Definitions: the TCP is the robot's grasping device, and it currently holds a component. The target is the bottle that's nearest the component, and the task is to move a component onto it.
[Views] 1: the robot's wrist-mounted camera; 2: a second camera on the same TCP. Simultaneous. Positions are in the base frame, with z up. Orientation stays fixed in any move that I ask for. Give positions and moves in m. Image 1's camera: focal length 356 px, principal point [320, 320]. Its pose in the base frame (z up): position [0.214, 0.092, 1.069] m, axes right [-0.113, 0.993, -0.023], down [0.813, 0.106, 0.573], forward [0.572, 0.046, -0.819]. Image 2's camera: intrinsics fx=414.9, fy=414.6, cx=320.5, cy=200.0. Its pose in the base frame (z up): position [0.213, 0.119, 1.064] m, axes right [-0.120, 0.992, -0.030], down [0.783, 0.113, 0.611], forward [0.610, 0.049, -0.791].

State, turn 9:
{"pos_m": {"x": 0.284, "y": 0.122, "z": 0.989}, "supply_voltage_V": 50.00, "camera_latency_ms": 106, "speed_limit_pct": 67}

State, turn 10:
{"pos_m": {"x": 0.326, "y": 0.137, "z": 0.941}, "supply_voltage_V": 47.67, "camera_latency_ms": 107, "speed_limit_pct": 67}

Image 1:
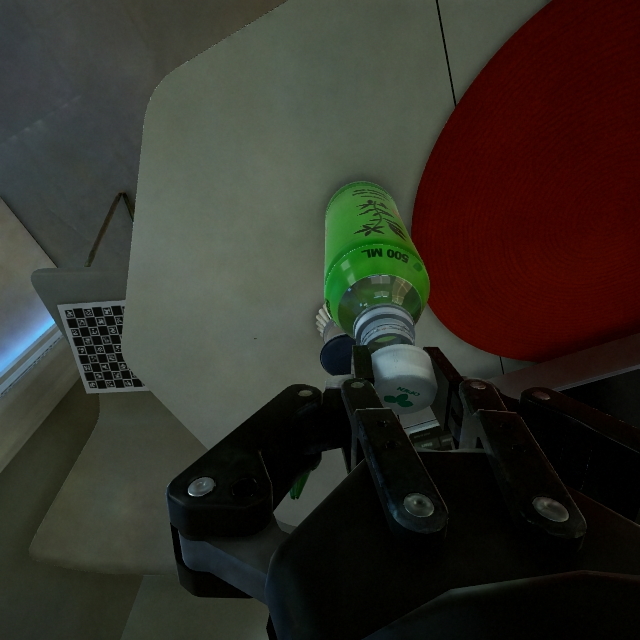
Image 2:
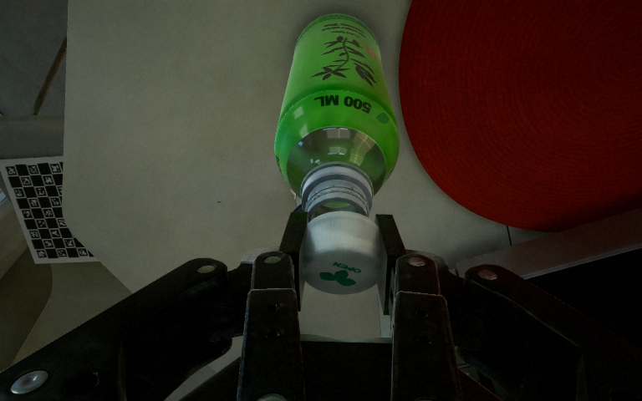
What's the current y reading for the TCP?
0.137
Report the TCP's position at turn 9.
{"x": 0.284, "y": 0.122, "z": 0.989}
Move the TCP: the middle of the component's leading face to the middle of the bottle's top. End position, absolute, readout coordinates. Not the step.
{"x": 0.330, "y": 0.136, "z": 0.928}
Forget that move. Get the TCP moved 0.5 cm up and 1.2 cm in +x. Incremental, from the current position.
{"x": 0.012, "y": 0.000, "z": 0.005}
